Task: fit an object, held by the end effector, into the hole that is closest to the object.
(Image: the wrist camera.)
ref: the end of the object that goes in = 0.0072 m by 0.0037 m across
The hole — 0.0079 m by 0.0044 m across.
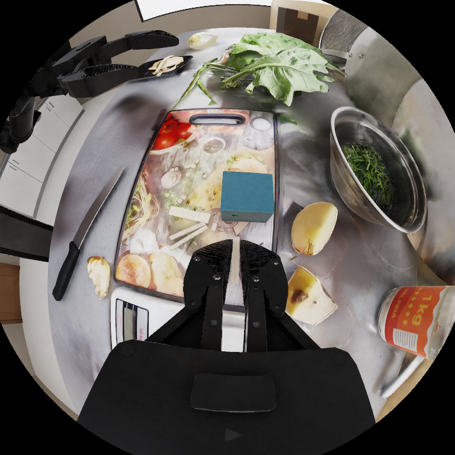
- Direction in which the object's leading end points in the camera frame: [0.06, -0.97, 0.25]
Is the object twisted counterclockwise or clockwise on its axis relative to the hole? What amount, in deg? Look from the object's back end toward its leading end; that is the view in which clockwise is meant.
Unclear from this view: somewhere between 7 degrees clockwise and 58 degrees counterclockwise. I'd look again from closer, or from another side.
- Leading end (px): (236,236)
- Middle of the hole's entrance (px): (234,215)
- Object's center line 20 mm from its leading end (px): (235,257)
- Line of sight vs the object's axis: 79 degrees
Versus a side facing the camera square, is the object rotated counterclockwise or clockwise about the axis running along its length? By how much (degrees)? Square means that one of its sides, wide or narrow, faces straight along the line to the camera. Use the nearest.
Can't tell exactly from this view: somewhere between 9 degrees counterclockwise and 73 degrees counterclockwise. I'd look again from closer, or from another side.
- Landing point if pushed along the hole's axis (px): (237,215)
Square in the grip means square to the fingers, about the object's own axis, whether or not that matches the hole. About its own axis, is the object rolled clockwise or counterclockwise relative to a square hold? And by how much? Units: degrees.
Unclear from this view: probably between 0 degrees and 64 degrees counterclockwise. I'd look again from closer, or from another side.
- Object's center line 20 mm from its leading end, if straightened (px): (236,257)
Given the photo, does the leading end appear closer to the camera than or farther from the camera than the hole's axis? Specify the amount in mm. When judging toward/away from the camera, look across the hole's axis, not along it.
Can't tell exactly from this view: probably between 6.0 mm closer and 8.0 mm farther. A closer look or another angle would help.
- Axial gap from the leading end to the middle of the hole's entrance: 22.5 mm
